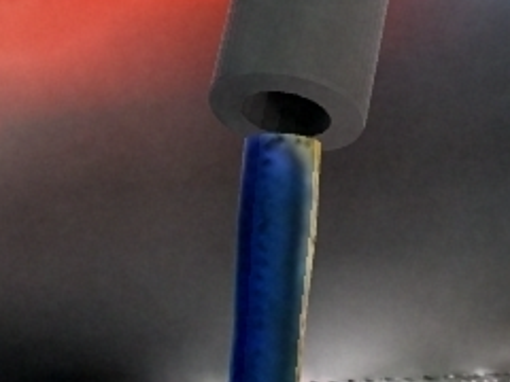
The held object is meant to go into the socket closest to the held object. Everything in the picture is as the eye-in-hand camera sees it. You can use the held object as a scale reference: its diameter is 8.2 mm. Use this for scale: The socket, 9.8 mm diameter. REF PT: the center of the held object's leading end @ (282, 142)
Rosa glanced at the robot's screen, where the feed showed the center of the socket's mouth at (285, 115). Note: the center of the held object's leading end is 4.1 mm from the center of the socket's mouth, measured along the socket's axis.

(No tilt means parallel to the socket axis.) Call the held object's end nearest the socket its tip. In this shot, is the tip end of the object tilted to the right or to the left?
It's tilted to the left.

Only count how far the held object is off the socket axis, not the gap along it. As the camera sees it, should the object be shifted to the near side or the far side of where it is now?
the far side

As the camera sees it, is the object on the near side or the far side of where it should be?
the near side

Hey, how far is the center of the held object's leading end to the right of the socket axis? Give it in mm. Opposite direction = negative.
0

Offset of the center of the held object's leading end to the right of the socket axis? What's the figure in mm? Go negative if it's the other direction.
0

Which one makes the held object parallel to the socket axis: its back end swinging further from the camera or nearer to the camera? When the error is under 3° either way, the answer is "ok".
nearer

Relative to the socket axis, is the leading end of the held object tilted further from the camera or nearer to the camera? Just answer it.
nearer
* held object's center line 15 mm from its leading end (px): (271, 285)
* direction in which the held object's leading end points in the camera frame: [0.08, -1.00, 0.04]
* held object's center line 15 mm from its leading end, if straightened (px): (254, 276)
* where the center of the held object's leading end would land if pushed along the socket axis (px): (289, 107)
